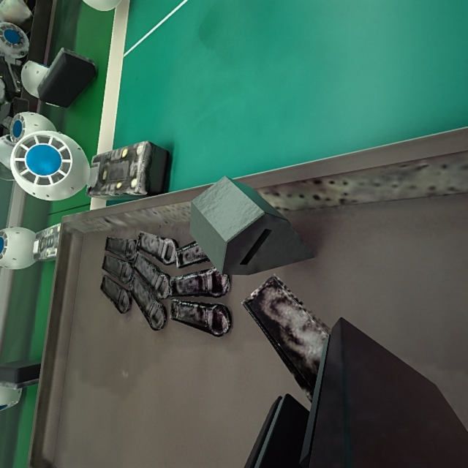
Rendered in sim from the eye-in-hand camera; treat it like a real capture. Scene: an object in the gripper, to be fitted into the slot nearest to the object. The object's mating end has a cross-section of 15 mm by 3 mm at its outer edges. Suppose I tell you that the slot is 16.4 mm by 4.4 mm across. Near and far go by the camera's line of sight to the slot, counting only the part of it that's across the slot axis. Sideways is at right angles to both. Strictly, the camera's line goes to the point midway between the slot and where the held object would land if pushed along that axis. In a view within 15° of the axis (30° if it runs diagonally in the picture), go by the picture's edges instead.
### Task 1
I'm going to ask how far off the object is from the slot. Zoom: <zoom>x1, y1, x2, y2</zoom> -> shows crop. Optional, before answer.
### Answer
<zoom>160, 200, 380, 420</zoom>
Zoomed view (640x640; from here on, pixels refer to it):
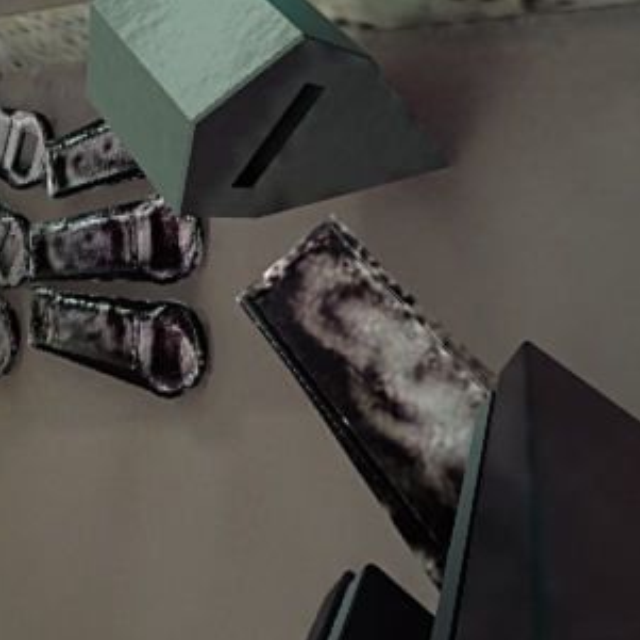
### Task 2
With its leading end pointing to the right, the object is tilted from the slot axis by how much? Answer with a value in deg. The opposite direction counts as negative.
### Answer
-1
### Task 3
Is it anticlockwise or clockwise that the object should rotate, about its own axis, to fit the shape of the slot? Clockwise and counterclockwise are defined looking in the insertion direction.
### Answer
anticlockwise
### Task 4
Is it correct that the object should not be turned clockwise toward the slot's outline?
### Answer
Yes
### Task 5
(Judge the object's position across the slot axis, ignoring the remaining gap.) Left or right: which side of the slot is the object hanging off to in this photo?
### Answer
left
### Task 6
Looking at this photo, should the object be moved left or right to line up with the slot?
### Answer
It should be moved right.
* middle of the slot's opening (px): (278, 137)
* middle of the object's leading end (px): (287, 257)
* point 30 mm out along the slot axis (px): (453, 325)
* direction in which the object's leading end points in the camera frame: [-0.56, -0.60, 0.57]
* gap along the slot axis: 12.7 mm
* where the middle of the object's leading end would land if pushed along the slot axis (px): (224, 182)
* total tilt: 1°
